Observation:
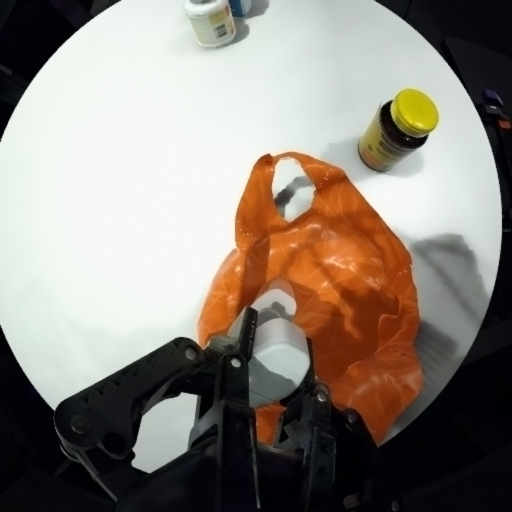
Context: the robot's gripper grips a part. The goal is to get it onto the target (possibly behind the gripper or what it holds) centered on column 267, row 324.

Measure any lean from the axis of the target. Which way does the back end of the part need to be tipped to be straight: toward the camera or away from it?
The back end needs to be tipped toward the camera.

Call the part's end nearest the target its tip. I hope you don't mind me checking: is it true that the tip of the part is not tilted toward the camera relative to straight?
No

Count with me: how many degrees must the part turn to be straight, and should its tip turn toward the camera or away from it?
18 degrees, away from the camera.

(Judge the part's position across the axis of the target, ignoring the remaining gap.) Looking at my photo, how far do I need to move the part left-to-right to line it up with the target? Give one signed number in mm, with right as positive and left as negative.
-2.8 mm

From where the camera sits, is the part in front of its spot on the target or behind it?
behind

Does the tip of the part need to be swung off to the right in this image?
Yes.
